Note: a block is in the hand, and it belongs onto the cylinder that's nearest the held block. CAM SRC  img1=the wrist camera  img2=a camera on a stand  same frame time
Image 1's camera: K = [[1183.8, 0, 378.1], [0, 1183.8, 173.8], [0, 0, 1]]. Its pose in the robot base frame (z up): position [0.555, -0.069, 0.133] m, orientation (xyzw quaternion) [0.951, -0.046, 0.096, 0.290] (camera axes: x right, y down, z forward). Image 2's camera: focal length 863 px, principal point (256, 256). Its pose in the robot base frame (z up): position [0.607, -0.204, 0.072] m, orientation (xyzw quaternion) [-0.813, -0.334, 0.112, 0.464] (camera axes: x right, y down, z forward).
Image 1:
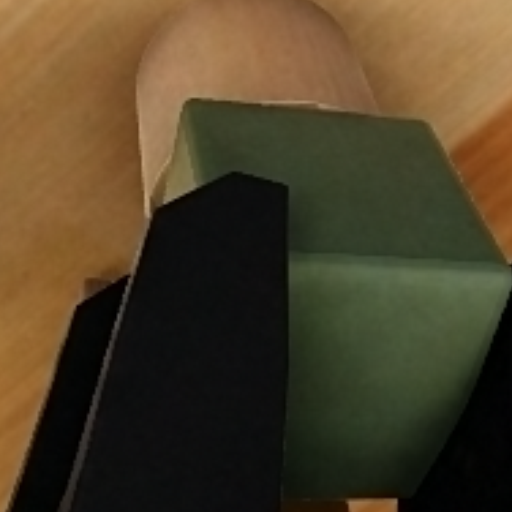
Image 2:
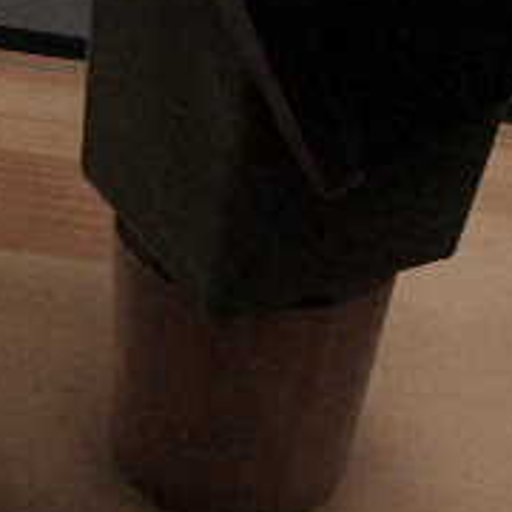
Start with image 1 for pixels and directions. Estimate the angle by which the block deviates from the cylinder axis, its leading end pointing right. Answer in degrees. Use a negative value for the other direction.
-2
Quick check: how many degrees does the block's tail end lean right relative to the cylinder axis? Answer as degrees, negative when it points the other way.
+2
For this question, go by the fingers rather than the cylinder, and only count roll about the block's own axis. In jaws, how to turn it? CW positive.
+11°
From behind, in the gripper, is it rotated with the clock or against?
against
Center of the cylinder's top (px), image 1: (280, 215)
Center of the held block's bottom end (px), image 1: (284, 219)
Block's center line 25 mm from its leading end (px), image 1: (331, 375)
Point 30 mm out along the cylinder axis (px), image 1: (329, 410)
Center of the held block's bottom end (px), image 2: (265, 212)
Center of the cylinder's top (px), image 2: (259, 223)
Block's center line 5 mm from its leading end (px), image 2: (273, 168)
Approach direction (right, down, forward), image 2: [-0.13, 0.83, 0.54]
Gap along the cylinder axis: 1.2 mm
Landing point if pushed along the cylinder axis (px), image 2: (263, 223)
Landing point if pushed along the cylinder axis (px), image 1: (282, 213)
